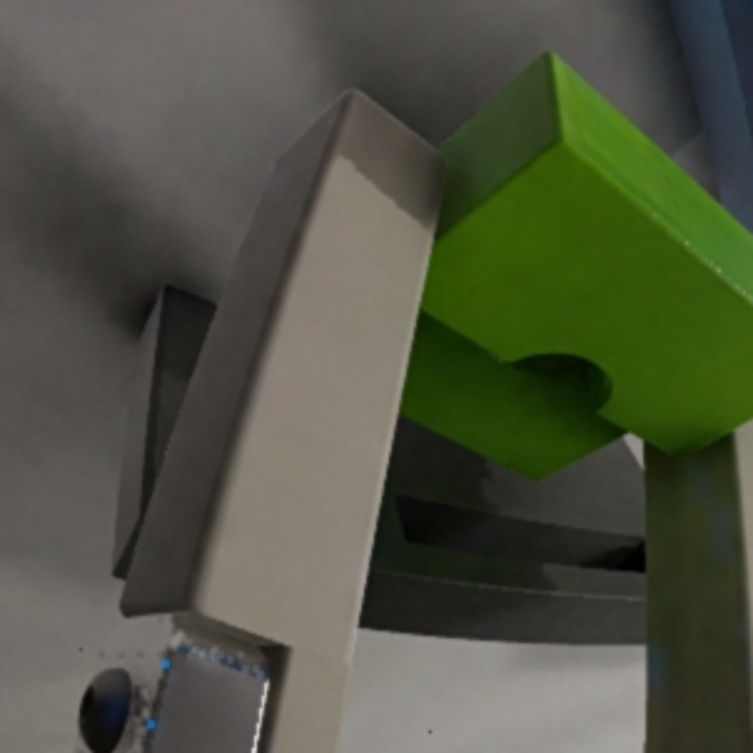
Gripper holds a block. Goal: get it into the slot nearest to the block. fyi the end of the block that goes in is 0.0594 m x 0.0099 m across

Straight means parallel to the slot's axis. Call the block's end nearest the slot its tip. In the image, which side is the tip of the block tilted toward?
Left
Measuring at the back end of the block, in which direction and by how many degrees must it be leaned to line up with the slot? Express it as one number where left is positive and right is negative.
+17.8°
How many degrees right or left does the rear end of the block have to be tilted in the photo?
17.8° left.
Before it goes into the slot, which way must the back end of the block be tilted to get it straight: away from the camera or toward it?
The back end must be tilted 9.7° away from the camera.
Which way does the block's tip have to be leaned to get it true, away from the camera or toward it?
Toward
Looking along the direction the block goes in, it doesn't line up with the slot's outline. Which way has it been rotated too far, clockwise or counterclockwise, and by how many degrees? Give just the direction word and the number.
clockwise 6.4
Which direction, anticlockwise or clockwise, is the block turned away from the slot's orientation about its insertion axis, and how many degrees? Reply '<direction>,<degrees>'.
clockwise,6.4
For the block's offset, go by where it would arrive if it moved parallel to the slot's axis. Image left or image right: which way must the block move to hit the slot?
Image right
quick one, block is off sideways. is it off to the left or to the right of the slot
to the left
